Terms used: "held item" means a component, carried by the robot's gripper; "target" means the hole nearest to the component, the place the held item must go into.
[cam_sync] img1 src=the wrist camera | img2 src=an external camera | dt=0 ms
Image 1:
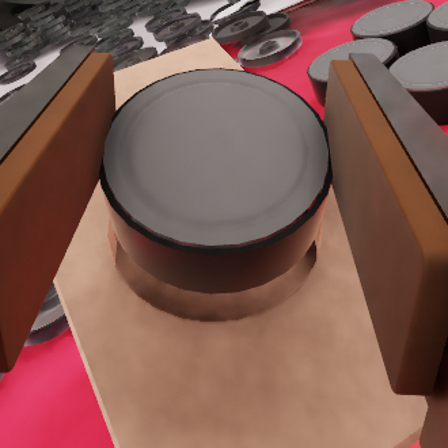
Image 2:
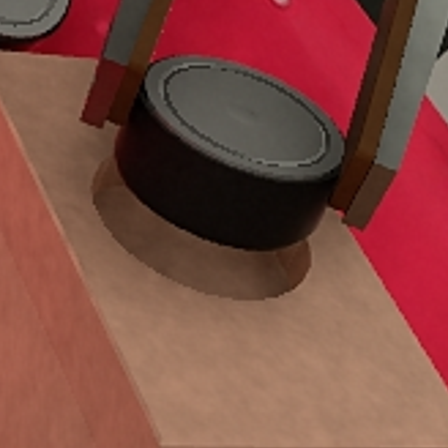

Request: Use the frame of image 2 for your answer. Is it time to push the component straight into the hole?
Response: Not yet. Tilt the component's tail end 4 deg nearer to the camera, pivoting on its leading end. Then slide it straight in.
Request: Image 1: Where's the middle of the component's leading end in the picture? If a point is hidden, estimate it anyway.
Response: (215, 198)
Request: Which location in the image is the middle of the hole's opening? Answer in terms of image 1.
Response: (214, 219)
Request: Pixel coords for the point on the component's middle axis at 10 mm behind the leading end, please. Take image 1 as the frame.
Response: (215, 161)
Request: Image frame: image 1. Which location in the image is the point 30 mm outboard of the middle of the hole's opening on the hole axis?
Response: (208, 89)
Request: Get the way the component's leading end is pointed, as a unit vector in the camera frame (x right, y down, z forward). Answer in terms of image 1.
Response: [0.01, 0.67, 0.74]
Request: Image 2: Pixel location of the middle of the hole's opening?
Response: (201, 220)
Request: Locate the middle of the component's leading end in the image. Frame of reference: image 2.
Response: (213, 187)
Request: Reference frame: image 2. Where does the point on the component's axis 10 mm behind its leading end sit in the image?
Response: (236, 134)
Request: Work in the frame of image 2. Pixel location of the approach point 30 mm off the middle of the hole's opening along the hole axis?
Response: (272, 70)
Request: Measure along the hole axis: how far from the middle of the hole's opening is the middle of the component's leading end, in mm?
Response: 6 mm
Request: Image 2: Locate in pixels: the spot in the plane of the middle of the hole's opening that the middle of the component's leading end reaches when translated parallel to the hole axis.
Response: (199, 217)
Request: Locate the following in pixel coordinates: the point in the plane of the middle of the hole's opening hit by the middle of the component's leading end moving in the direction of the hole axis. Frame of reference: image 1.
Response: (216, 221)
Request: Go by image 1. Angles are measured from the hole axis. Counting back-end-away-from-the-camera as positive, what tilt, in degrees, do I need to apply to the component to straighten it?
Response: 4 degrees
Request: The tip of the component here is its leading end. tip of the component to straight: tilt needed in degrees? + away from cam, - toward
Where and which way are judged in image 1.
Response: -4°
